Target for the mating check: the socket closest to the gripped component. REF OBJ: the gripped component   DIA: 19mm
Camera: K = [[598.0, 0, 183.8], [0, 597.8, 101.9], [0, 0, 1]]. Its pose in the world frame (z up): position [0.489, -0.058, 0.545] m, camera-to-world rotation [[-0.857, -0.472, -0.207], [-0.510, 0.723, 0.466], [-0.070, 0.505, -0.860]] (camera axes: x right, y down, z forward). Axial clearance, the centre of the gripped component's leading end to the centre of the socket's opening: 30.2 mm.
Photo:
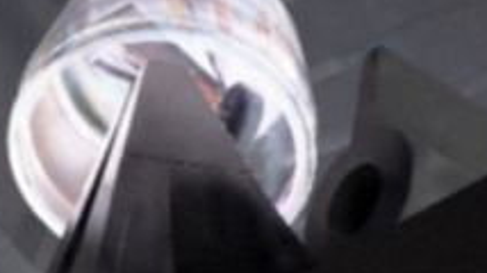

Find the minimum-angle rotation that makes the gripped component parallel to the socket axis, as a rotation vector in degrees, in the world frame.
[0, 7, -3]
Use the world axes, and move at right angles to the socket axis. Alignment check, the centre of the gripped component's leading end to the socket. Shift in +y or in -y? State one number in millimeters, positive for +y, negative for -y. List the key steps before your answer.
Move down in the image ≈ 3.3 mm, along [0.00, 0.88, 0.47]
Move away from the camera ≈ -8.8 mm, along [0.00, 0.47, -0.88]
y: 3.3 × 0.88 + -8.8 × 0.47 = -1.2 mm
Final answer: -1.2
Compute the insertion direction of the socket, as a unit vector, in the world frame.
[-1.00, 0.00, 0.00]
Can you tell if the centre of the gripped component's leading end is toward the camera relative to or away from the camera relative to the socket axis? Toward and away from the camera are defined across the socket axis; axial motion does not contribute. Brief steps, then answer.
Leading end at (243, 124), socket at (353, 200)
Gap along the axis ≈ 30.2 mm
Pushed straight in, it lands at (343, 179)
Its miss has a component of 18.2 px away from the camera
Scale that way ≈ 2.08 px/mm
Offset = 18.2 / 2.08 = 8.8 mm
Final answer: Away
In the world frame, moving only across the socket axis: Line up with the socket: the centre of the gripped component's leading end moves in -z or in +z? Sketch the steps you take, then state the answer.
Move down in the image ≈ 3.3 mm, along [0.00, 0.88, 0.47]
Move away from the camera ≈ -8.8 mm, along [0.00, 0.47, -0.88]
z: 3.3 × 0.47 + -8.8 × -0.88 = 9.3 mm
Final answer: +z
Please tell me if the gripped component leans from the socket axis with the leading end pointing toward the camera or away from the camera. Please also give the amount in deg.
Away, 5 degrees
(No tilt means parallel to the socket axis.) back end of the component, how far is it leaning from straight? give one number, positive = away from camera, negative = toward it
-5°
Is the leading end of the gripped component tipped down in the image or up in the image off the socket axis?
Up
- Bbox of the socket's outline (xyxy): [327, 163, 381, 238]
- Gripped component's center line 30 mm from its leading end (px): (131, 77)
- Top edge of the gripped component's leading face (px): (259, 88)
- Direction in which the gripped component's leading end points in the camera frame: [0.88, 0.37, 0.29]
